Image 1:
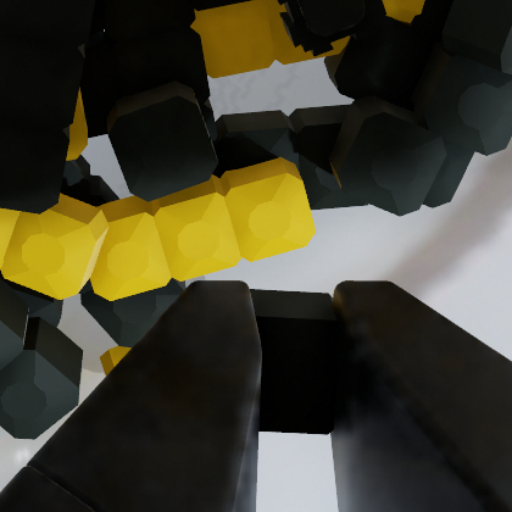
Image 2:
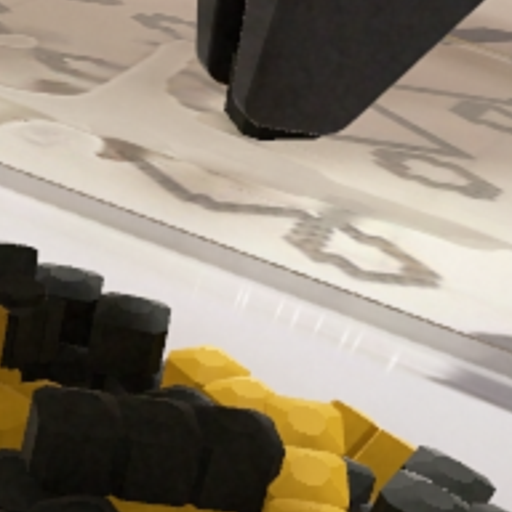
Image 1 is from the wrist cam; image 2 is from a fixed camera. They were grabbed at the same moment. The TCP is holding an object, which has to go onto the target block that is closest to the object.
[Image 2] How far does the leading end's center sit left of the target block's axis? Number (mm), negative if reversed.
3.4
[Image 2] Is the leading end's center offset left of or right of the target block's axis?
left
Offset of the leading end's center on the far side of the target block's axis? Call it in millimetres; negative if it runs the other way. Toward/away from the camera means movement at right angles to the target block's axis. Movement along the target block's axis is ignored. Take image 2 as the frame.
2.9
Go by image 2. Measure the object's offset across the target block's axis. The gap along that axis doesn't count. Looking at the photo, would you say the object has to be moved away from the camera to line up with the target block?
No
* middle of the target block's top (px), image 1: (200, 240)
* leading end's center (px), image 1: (284, 345)
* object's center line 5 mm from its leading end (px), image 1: (290, 369)
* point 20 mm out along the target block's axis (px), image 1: (218, 324)
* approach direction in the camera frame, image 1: [-0.09, -0.27, 0.96]
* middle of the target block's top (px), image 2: (248, 387)
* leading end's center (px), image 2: (273, 122)
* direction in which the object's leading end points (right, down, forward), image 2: [-0.08, 0.88, 0.46]
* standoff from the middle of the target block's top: 28.4 mm
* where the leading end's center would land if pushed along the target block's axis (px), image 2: (219, 368)
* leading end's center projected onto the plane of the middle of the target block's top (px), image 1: (245, 222)
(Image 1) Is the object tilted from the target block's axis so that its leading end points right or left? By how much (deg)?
1° right
